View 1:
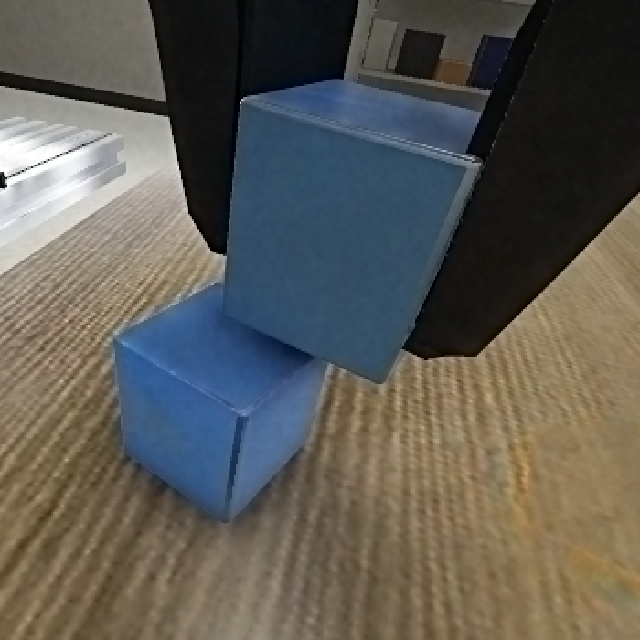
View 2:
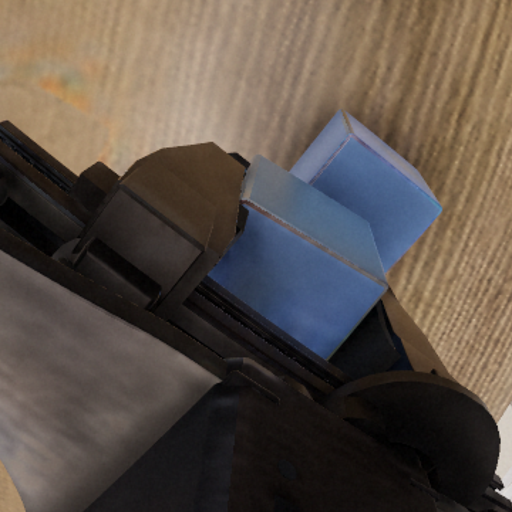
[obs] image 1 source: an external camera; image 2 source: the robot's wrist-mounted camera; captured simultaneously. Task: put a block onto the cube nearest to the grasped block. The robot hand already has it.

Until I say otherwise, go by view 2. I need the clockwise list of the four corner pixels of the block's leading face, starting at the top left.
[253, 149], [370, 222], [297, 318], [186, 256]
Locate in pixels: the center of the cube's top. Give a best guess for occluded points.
[357, 222]
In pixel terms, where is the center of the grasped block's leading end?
[276, 239]
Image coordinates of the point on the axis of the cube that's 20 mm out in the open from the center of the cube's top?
[368, 263]
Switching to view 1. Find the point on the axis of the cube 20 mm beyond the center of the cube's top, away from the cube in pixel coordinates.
[241, 216]
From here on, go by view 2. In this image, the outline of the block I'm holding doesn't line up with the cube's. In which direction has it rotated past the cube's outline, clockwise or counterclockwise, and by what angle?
Counterclockwise, 5°.
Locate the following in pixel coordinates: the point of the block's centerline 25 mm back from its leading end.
[270, 295]
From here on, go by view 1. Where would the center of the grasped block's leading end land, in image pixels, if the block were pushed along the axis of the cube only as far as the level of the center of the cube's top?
[326, 337]
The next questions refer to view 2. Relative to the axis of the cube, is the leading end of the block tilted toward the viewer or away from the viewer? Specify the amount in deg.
Away, 2°
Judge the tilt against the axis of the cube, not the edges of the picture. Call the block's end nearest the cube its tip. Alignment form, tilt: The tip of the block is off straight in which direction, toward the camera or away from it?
The tip is off straight by 2° away from the camera.
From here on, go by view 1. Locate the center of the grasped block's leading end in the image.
[334, 312]
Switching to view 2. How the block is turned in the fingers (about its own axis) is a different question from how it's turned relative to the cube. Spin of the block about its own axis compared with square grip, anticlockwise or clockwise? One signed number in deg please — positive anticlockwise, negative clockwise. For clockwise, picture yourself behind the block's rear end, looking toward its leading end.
7
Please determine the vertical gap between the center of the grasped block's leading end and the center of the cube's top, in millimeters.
5.1 mm
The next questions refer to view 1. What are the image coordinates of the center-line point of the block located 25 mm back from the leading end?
[382, 150]
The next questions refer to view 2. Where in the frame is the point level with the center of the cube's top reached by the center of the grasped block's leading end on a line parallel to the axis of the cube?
[277, 230]
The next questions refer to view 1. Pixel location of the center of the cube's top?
[228, 335]
